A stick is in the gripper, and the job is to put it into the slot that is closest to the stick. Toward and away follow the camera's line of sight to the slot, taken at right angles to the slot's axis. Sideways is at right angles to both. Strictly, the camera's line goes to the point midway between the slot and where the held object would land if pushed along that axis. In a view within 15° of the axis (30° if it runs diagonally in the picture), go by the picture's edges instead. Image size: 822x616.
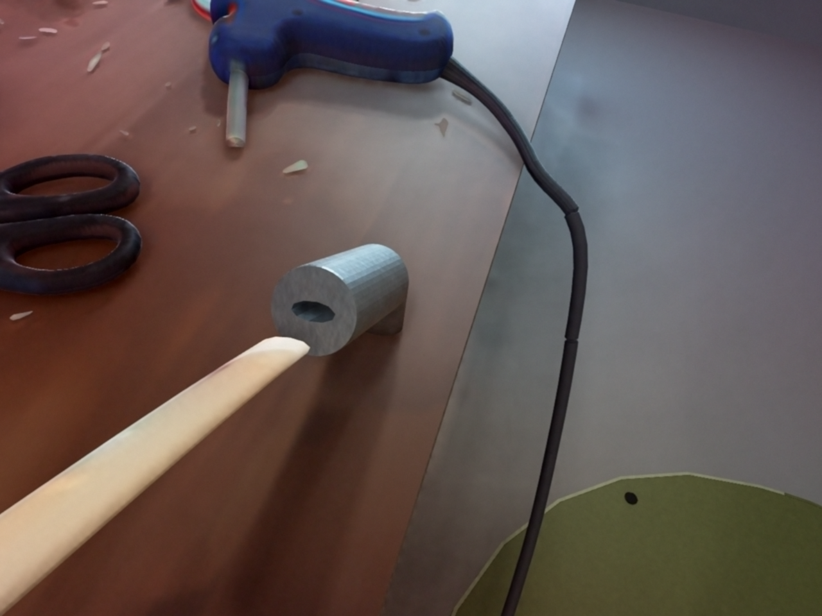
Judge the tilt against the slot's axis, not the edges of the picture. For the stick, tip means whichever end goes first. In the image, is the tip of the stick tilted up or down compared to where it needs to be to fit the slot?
up

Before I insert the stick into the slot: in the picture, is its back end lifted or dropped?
Dropped

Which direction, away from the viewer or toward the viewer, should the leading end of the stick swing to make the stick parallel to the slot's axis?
Away

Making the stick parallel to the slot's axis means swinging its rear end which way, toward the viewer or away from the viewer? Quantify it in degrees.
3.1 degrees toward

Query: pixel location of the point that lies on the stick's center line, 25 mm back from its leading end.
[214, 395]

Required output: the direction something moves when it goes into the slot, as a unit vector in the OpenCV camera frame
[0.25, -0.21, 0.95]

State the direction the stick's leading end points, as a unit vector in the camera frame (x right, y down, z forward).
[0.27, -0.26, 0.93]

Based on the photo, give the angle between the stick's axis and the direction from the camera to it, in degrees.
33.7

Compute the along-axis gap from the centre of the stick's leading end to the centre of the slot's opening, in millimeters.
16

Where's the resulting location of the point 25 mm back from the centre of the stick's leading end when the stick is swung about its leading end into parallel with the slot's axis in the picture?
[217, 386]

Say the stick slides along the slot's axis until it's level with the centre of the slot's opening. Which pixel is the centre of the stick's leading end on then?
[320, 325]
